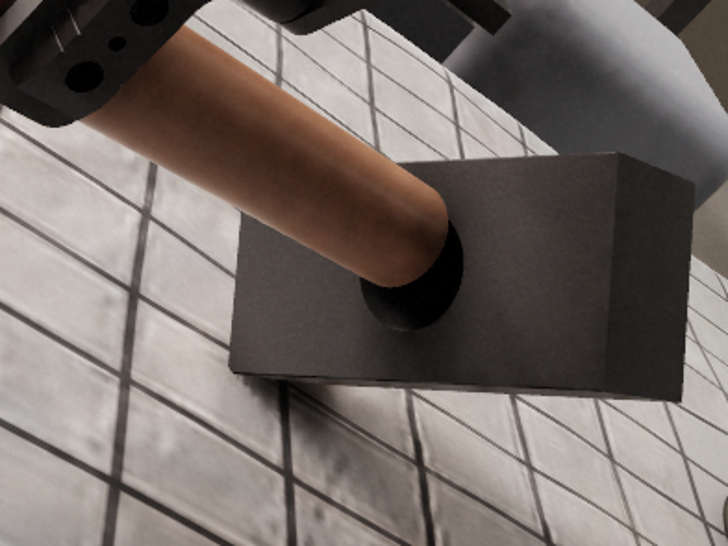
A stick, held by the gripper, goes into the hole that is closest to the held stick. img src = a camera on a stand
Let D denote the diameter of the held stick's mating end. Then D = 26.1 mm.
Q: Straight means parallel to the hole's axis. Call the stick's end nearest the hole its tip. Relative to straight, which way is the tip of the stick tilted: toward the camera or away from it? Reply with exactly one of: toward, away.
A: toward

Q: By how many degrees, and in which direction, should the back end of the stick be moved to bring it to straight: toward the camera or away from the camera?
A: 4°, toward the camera

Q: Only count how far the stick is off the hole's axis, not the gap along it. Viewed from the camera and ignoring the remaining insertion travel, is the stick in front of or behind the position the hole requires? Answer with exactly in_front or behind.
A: behind

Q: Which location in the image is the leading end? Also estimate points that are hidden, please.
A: (403, 235)

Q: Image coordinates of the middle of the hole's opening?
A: (410, 267)

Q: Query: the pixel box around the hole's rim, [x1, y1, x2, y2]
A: [359, 204, 463, 330]

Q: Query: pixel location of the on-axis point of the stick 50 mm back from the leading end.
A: (267, 152)

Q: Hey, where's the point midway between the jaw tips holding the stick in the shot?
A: (11, 12)

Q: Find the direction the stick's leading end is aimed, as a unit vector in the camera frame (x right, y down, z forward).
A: [0.54, 0.31, 0.78]

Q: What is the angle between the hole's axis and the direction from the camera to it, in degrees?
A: 36 deg

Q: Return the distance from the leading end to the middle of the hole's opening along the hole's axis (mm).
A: 3 mm

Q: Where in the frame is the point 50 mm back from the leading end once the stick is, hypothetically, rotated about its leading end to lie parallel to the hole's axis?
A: (264, 200)

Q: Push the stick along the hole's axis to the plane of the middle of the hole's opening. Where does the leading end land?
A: (410, 237)

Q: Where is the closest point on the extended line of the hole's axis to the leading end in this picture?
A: (403, 266)

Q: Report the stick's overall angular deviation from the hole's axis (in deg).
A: 12 deg
